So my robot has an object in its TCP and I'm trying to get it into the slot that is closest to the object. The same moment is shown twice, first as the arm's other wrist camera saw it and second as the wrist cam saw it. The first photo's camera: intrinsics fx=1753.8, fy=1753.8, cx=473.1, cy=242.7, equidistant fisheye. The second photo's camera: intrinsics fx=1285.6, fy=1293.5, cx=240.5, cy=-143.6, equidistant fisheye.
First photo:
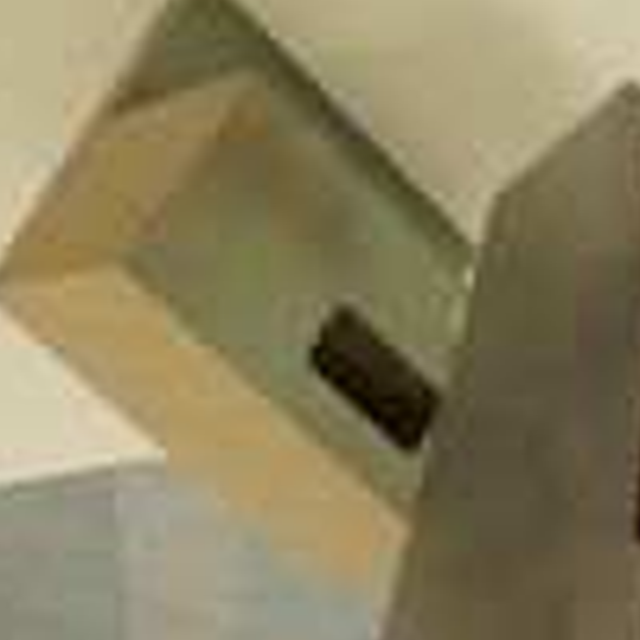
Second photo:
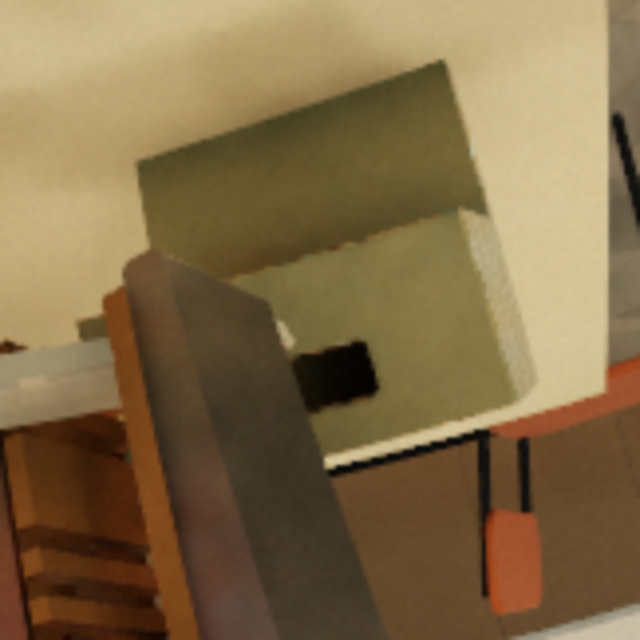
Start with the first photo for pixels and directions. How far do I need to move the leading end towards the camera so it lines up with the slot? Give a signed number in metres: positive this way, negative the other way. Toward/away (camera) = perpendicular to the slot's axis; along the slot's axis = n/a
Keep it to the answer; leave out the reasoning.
0.004

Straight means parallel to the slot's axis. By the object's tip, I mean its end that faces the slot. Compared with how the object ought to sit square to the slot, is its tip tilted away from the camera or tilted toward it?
Away from the camera

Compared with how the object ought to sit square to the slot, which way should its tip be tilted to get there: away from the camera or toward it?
Toward it

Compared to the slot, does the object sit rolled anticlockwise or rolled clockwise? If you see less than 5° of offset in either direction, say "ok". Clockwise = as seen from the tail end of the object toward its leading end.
anticlockwise

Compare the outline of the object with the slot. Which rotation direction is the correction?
Clockwise

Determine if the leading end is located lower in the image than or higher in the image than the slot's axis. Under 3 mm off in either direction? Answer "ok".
higher
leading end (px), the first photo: (470, 331)
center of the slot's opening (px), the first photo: (377, 379)
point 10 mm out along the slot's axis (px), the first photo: (446, 375)
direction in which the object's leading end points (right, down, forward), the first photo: [-0.49, 0.22, 0.84]
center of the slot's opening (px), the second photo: (310, 382)
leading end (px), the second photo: (279, 341)
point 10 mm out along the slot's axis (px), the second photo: (287, 389)
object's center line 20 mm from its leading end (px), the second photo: (182, 361)
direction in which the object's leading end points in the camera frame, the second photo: [0.47, 0.24, 0.85]
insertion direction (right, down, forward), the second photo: [0.30, 0.31, 0.90]
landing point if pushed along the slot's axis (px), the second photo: (301, 338)
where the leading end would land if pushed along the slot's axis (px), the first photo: (407, 336)

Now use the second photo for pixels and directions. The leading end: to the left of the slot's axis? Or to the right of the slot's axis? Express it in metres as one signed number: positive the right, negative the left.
-0.001

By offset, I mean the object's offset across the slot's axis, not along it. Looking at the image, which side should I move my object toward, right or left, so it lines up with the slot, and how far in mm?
Right, 1 mm
